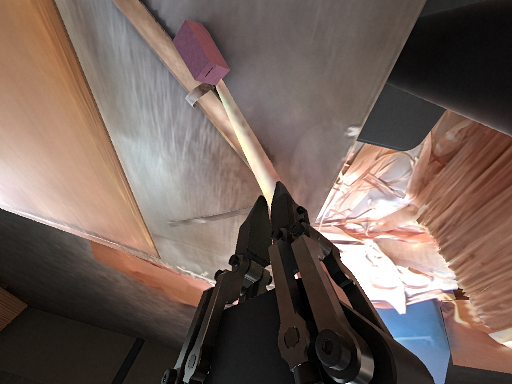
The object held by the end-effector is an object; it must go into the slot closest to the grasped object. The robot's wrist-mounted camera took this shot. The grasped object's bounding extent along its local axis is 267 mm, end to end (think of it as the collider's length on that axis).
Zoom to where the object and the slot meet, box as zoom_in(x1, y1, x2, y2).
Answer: zoom_in(160, 20, 260, 120)
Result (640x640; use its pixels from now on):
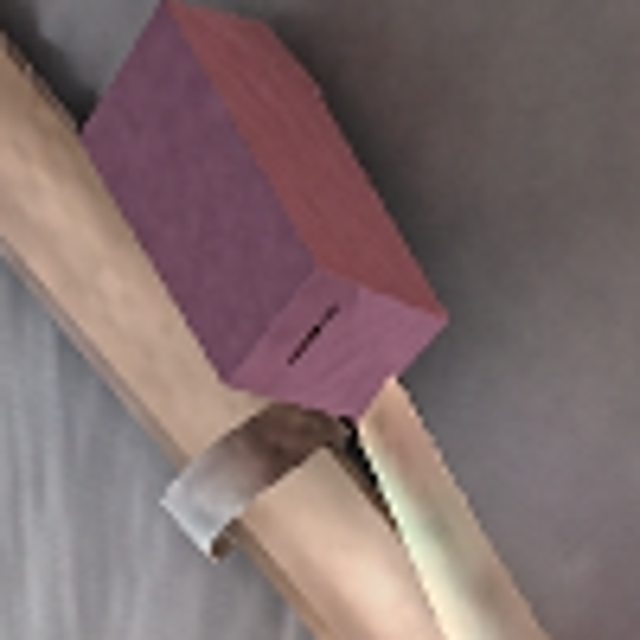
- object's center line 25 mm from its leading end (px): (414, 480)
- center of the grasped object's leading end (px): (374, 401)
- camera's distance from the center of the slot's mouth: 27.1 cm
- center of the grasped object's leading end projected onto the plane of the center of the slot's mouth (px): (334, 332)
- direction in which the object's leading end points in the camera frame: [-0.37, -0.82, 0.44]
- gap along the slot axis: 14 mm
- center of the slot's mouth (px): (312, 334)
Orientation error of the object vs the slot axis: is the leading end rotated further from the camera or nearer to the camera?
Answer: further
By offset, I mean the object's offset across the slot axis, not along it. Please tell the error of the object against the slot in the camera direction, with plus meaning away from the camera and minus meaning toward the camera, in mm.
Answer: +3 mm
